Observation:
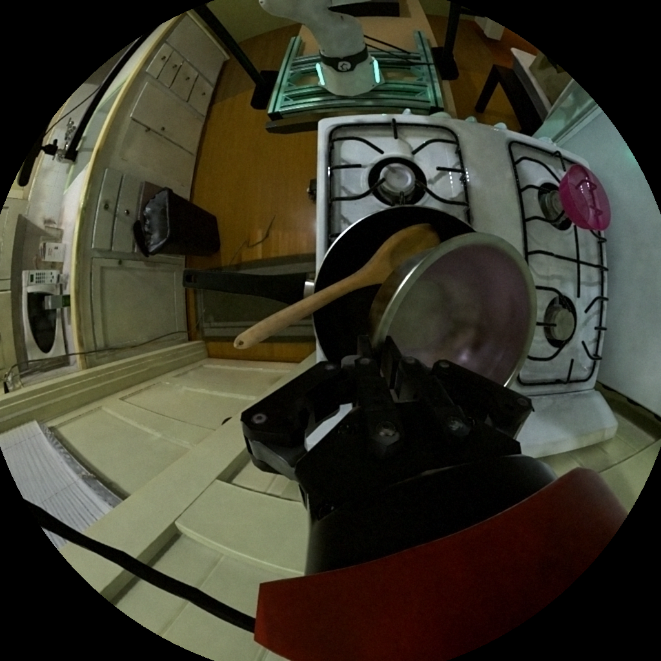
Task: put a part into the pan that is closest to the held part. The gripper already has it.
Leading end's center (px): (419, 315)
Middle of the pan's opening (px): (417, 309)
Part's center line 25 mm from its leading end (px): (432, 323)
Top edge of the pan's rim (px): (415, 206)
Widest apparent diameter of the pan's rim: 200 px
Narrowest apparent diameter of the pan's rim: 195 px
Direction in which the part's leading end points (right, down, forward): [-0.18, -0.35, 0.92]
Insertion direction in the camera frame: [0.20, -0.15, 0.97]

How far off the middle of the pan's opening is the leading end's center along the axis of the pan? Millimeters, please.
Hard to tell from nearly end-on: probably 23 to 54 mm. A side view would help.
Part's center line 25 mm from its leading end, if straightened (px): (424, 317)
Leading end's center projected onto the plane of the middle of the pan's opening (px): (415, 313)

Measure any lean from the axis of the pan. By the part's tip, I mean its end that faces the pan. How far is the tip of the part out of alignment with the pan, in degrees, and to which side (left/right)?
22 degrees, left

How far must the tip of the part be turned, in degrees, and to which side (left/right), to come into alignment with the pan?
22 degrees, right

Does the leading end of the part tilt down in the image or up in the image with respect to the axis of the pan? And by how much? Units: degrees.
12° up

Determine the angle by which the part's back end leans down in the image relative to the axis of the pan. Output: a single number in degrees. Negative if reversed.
+12
